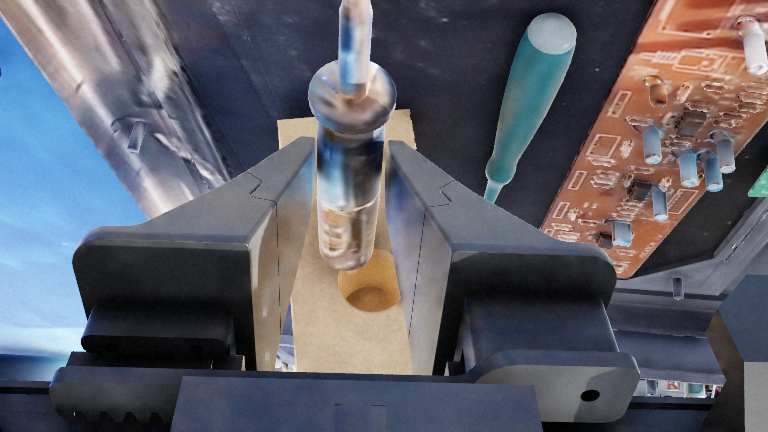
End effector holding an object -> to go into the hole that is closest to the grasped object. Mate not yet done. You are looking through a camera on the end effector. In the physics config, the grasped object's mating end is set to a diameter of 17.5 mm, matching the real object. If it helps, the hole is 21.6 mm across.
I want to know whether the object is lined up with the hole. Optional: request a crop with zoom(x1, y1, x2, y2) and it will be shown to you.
zoom(230, 110, 470, 350)
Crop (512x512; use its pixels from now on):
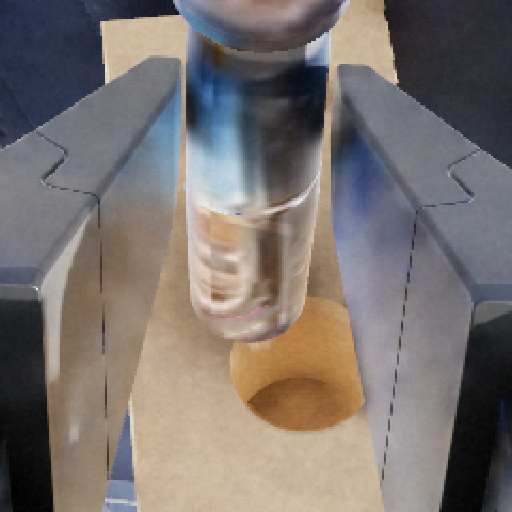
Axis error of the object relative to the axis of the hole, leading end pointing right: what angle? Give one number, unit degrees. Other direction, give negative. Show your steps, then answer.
Leading end at (248, 294)
50 mm back along its center line: (255, 116)
If it were straight, that would be at (242, 119)
The difference has a component of 12.7 px right
At about 8.24 px/mm, that's 12.7 / 8.24 = 1.5 mm
Its tail end leans asin(1.5 / 50) = 2° that way, so its leading end points left
Final answer: -2
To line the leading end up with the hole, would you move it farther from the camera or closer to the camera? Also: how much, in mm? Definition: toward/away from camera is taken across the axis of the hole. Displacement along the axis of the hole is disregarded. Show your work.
Leading end at (248, 294), hole at (303, 362)
Gap along the axis ≈ 1.6 mm
Pushed straight in, it lands at (248, 299)
Its miss has a component of 62.8 px farther from the camera
Scale that way ≈ 6.17 px/mm
Offset = 62.8 / 6.17 = 10.2 mm
Final answer: 10.2 mm closer
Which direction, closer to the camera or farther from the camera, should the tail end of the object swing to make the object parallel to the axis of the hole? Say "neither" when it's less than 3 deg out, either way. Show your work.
If it were straight, the object would be seen about 25° from end-on
It's seen about 26° from end-on
Its tail end leans 26 - 25 = 1° farther from the camera, so its leading end points closer to the camera
Final answer: neither
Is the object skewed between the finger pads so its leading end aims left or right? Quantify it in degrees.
0 deg
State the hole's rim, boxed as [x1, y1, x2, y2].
[230, 295, 377, 431]
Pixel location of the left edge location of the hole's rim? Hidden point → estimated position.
(229, 362)
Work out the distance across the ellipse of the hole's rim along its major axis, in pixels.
147
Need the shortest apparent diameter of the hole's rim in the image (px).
135
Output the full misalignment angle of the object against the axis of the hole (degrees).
2
